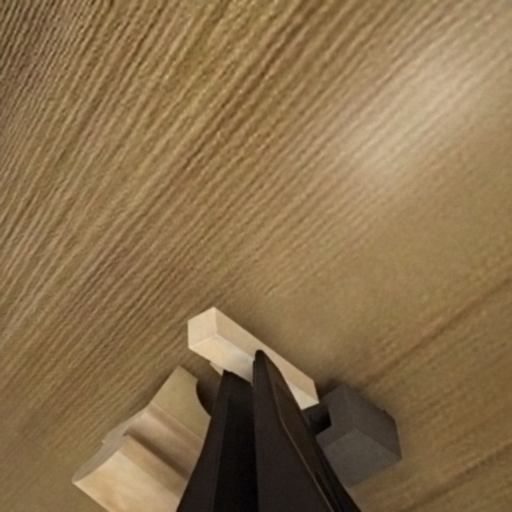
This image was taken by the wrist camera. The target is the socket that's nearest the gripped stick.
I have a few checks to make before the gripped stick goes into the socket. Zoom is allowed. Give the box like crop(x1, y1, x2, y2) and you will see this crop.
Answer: crop(280, 370, 380, 470)
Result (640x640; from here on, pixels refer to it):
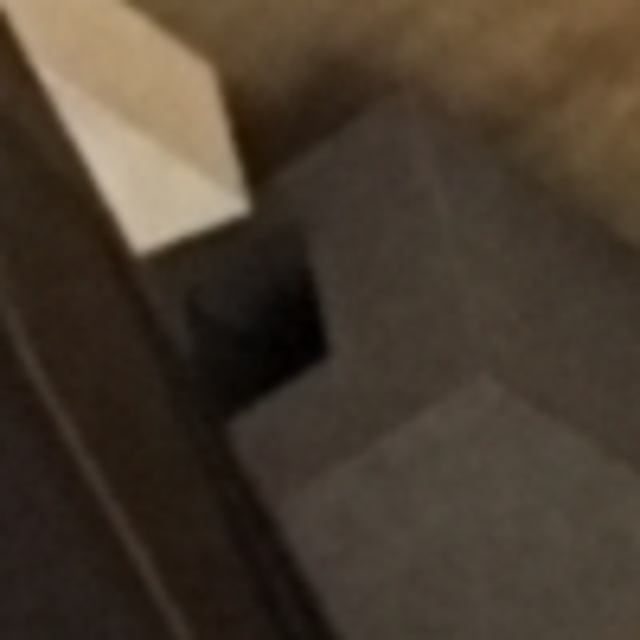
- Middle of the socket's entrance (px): [253, 322]
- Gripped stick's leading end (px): [163, 163]
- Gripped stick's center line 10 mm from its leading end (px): [93, 117]
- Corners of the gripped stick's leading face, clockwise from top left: [79, 118], [213, 63], [253, 212], [113, 266]
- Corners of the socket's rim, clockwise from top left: [182, 293], [300, 213], [331, 355], [205, 436]
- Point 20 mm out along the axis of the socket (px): [34, 183]
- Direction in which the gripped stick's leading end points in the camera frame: [0.52, 0.54, 0.67]
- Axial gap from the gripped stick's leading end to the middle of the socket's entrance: 10.9 mm
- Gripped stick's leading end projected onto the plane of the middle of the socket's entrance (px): [277, 239]
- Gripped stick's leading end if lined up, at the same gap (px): [136, 248]
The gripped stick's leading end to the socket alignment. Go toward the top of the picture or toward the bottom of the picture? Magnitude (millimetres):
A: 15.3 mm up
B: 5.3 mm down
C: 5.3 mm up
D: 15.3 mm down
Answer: B
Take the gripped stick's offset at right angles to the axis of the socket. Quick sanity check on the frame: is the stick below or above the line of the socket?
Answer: Above
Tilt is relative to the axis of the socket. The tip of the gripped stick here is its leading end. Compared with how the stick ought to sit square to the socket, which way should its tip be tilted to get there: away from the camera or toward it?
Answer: Toward it
